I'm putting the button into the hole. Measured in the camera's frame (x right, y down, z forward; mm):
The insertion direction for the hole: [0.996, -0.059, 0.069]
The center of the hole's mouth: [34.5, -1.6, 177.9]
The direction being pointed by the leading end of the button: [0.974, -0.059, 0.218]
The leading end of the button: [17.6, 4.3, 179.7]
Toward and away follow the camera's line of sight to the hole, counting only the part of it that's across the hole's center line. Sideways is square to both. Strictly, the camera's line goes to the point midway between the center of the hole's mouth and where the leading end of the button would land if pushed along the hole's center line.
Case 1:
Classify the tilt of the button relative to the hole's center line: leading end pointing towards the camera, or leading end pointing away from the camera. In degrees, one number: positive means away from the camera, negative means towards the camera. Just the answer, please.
+9
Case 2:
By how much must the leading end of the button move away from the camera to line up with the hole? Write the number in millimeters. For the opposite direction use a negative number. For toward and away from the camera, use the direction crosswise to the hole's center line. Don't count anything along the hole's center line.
-3
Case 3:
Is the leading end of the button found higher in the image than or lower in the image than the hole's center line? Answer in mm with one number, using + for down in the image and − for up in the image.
+5
